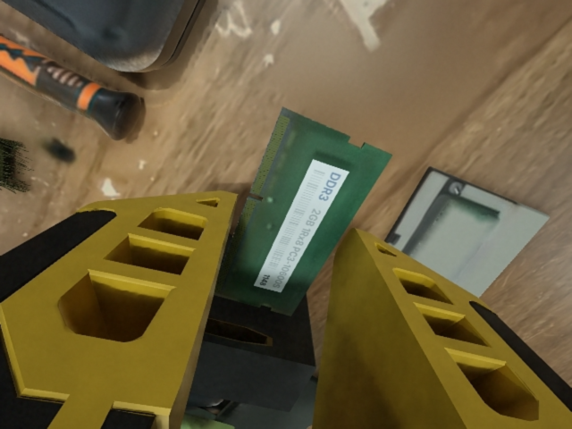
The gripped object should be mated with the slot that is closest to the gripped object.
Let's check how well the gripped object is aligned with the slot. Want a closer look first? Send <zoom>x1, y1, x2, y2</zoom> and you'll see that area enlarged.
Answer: <zoom>10, 79, 360, 429</zoom>
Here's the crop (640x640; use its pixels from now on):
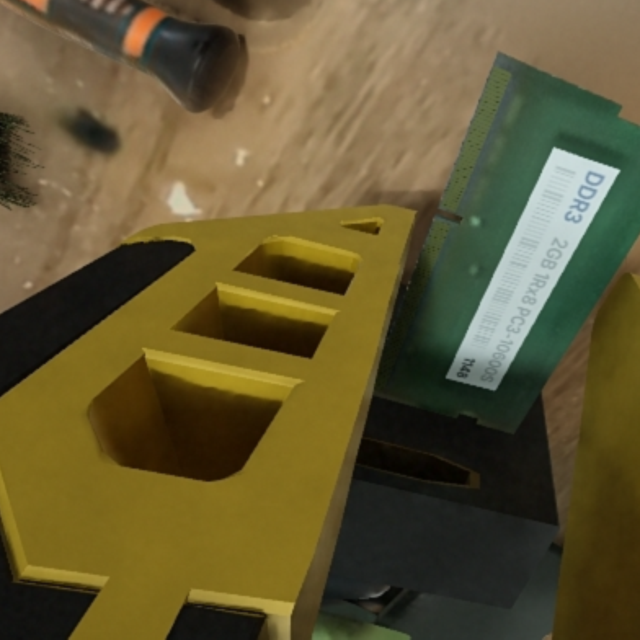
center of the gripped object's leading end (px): (442, 412)
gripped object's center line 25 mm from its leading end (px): (487, 323)
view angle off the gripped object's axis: 42°
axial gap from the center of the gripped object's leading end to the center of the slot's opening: 9.0 mm
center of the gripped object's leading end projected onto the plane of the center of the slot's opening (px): (429, 444)
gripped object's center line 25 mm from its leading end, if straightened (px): (484, 312)

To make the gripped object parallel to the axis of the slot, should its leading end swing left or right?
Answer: right

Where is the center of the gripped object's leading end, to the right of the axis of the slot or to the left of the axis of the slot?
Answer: right

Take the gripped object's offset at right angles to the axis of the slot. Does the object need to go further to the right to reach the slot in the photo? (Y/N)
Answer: N

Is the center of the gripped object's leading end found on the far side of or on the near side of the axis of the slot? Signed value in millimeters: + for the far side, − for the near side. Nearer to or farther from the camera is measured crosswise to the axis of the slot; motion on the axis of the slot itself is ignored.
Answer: +6.9

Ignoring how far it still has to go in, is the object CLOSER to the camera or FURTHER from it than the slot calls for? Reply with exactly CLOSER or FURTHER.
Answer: FURTHER

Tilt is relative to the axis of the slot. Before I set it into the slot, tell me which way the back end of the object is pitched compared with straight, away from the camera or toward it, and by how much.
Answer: Toward the camera by 7°

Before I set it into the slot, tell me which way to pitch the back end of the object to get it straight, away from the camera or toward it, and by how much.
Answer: Away from the camera by 7°
